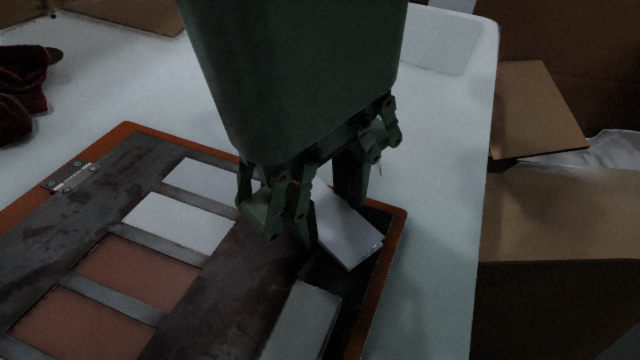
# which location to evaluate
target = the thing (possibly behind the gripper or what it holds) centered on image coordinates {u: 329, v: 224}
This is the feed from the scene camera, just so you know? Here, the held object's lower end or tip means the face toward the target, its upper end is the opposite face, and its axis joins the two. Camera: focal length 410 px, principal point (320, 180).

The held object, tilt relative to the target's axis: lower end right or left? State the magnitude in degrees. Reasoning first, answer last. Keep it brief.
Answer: Lower end at (330, 219)
10 mm back along its center line: (329, 212)
If it were straight, that would be at (331, 209)
The difference has a component of 1.5 px left
At about 1.41 px/mm, that's 1.5 / 1.41 = 1.1 mm
Its upper end leans asin(1.1 / 10) = 6° that way, so its lower end points right
Final answer: 6 deg right

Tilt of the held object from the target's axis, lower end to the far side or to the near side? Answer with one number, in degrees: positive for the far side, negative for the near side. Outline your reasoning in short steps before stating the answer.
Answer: If it were straight, the held object would be seen about 42° from end-on
It's seen about 31° from end-on
Its upper end leans 42 - 31 = 11° to the near side, so its lower end points to the far side
Final answer: 11

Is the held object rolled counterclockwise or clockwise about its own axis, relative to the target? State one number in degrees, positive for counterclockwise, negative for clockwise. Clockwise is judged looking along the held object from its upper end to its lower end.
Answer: -1

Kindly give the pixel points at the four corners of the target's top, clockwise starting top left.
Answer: (279, 205), (314, 185), (384, 243), (348, 270)

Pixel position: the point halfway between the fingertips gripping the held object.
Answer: (326, 215)

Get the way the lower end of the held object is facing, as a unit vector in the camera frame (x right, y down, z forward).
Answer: [0.07, 0.59, 0.81]

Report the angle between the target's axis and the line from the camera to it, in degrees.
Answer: 41

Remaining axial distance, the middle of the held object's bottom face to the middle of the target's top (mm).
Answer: 6.1 mm

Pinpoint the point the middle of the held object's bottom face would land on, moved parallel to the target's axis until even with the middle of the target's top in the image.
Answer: (329, 224)
